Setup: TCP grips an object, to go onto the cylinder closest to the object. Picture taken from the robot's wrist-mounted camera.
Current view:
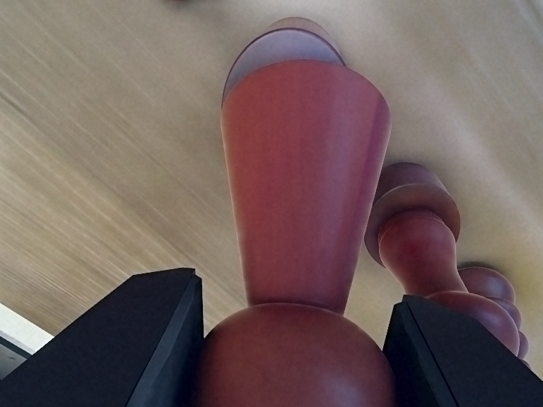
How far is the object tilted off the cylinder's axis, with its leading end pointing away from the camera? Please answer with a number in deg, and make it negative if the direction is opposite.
-26
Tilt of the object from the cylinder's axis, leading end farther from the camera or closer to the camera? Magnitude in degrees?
Closer, 26°
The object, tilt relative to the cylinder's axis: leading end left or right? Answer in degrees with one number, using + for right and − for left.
0
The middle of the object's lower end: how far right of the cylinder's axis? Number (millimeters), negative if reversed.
4
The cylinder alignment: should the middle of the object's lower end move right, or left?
Left
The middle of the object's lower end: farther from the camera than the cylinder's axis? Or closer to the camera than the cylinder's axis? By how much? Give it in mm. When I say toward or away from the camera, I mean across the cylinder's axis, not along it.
0 mm
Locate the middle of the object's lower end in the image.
(303, 132)
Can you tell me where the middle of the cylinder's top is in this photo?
(287, 119)
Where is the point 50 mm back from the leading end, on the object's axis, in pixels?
(286, 362)
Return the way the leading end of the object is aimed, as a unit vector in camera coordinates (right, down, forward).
[0.10, -0.83, 0.55]
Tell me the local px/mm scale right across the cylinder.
3.9
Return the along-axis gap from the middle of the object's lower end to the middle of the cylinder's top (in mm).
10 mm
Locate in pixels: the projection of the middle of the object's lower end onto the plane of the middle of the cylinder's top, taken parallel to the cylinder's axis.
(304, 119)
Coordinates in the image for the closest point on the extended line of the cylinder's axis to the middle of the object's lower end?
(285, 132)
